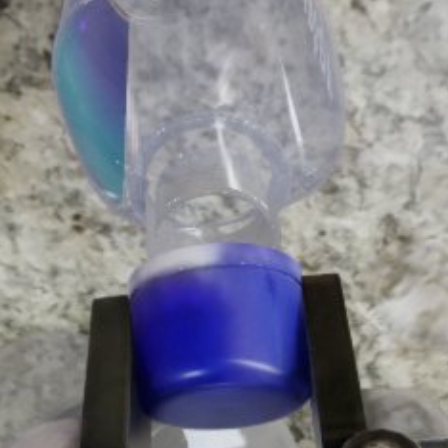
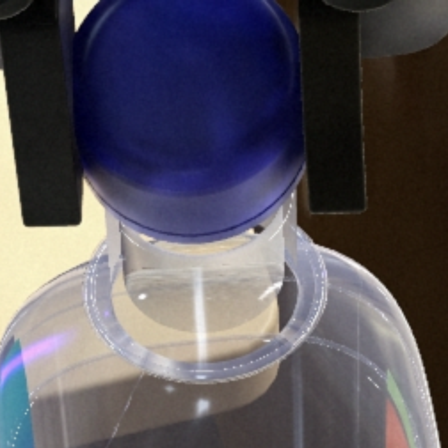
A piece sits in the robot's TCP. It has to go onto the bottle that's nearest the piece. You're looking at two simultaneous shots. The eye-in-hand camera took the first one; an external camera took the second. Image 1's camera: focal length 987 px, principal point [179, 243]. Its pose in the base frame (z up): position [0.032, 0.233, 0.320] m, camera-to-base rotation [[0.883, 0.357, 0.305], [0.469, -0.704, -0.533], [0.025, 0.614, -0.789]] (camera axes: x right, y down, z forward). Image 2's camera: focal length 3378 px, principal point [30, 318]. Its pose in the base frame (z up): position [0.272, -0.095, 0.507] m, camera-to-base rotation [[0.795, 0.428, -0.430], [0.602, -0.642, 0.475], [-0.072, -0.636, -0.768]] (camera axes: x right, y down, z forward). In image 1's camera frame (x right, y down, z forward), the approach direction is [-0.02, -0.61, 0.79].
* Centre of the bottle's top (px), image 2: [199, 192]
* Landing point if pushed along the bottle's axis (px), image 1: [211, 241]
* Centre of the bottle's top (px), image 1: [214, 243]
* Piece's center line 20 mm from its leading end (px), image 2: [185, 80]
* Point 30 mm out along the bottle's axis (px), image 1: [223, 357]
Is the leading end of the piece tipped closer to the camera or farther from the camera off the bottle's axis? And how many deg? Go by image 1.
Closer, 25°
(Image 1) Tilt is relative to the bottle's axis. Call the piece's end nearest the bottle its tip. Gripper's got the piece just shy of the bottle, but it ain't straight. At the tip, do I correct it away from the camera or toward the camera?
Away
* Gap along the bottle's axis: 11 mm
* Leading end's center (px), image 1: [214, 281]
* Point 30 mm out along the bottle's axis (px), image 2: [191, 31]
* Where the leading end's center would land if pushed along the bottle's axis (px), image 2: [196, 189]
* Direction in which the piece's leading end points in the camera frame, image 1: [-0.06, -0.89, 0.45]
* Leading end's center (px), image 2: [193, 130]
